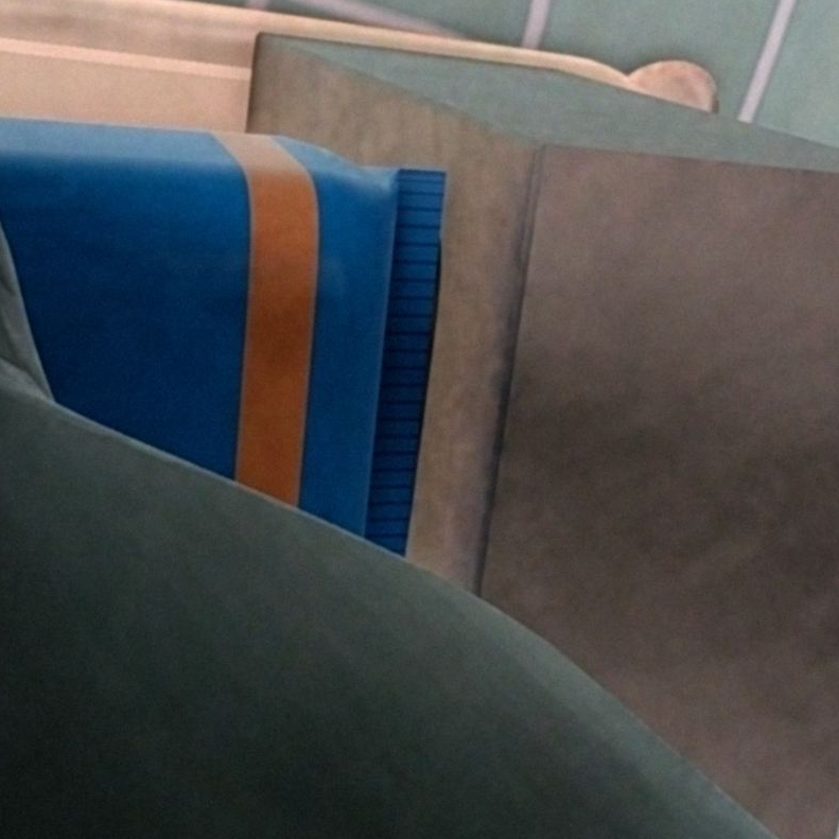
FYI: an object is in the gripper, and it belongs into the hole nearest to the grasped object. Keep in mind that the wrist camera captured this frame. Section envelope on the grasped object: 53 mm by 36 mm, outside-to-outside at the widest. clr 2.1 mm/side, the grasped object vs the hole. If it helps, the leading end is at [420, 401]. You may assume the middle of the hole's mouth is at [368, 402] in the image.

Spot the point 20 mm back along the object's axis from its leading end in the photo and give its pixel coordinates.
[237, 399]
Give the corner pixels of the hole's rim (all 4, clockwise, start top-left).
[348, 156], [451, 214], [389, 675], [302, 549]
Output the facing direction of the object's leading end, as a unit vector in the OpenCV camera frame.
[0.93, 0.02, 0.37]
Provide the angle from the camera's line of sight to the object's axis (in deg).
73
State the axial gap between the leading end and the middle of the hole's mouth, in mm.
4.3
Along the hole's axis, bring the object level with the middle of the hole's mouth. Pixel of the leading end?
[457, 402]
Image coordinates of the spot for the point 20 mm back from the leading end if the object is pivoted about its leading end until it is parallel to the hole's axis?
[240, 397]
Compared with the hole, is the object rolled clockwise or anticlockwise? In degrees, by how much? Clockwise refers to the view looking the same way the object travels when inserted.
1 deg clockwise
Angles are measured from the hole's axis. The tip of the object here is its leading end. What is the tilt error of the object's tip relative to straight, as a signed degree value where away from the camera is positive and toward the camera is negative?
-3°
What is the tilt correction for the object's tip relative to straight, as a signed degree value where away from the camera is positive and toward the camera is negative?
+3°
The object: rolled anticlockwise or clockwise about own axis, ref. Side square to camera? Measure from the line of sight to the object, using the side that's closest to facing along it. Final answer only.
clockwise
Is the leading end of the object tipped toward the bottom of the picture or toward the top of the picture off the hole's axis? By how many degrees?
1 deg up
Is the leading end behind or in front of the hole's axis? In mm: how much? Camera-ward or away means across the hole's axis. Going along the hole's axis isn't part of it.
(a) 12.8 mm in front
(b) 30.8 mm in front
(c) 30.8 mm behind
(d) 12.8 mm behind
b
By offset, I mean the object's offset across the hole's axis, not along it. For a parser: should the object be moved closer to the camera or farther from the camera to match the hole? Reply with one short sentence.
It should be moved farther from the camera.
